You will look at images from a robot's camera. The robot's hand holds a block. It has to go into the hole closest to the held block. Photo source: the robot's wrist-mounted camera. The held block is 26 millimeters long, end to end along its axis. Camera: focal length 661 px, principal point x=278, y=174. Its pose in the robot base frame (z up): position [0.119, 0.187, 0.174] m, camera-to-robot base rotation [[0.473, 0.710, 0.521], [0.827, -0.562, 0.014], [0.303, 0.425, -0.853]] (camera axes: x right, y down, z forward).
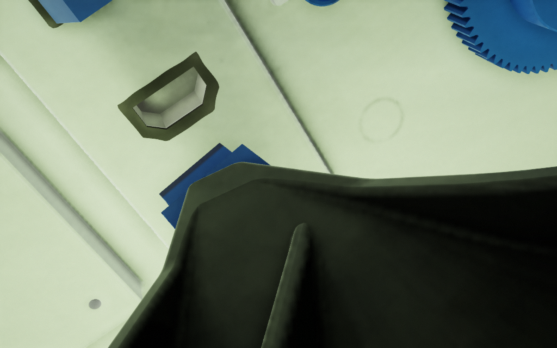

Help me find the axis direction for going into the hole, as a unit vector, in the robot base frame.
[0.00, 0.00, -1.00]
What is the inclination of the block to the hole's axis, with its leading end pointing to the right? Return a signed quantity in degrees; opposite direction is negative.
-10.6
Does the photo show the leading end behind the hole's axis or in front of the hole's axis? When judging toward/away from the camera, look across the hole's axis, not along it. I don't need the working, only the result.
Behind
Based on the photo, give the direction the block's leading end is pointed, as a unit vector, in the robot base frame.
[-0.04, -0.18, -0.98]
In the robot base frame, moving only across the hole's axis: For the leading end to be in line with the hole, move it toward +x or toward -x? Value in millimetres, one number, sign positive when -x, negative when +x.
+5.7
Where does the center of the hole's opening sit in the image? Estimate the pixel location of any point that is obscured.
x=174, y=102
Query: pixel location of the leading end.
x=199, y=180
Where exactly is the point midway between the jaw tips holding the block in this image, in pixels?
x=236, y=198
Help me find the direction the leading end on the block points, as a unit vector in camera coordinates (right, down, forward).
[-0.46, -0.34, 0.82]
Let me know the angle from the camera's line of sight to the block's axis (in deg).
30.3°
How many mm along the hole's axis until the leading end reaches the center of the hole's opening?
31.8 mm
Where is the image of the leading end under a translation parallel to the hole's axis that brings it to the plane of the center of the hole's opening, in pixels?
x=175, y=127
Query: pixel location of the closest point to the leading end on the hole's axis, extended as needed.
x=199, y=152
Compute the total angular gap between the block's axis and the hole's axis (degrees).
10.6°
